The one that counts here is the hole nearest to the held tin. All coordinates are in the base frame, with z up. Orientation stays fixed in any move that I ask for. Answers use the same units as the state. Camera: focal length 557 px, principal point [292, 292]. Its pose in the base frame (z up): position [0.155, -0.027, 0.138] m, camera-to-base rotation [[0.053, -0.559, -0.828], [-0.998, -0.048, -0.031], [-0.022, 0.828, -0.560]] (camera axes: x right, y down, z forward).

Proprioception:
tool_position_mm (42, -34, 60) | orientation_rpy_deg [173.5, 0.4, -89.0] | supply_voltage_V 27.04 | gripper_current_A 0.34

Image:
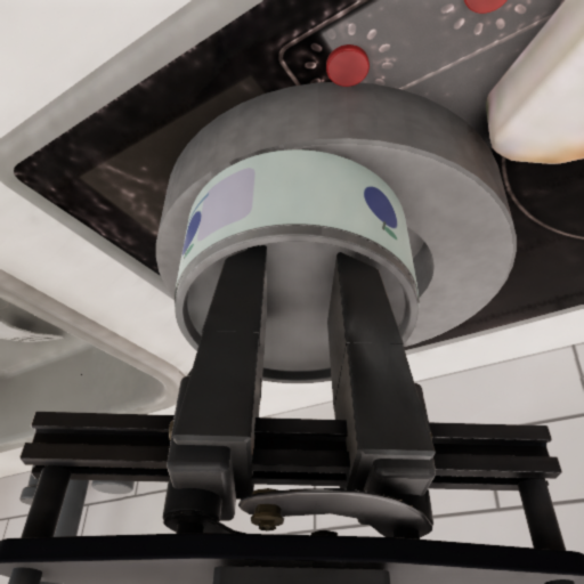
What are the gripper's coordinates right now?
(42, -34, 60)
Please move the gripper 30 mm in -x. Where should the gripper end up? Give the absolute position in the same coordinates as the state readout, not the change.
(12, -34, 60)
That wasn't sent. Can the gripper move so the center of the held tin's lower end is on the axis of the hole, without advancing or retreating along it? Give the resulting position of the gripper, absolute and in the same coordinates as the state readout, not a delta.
(17, -48, 60)
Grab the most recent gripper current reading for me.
0.34 A
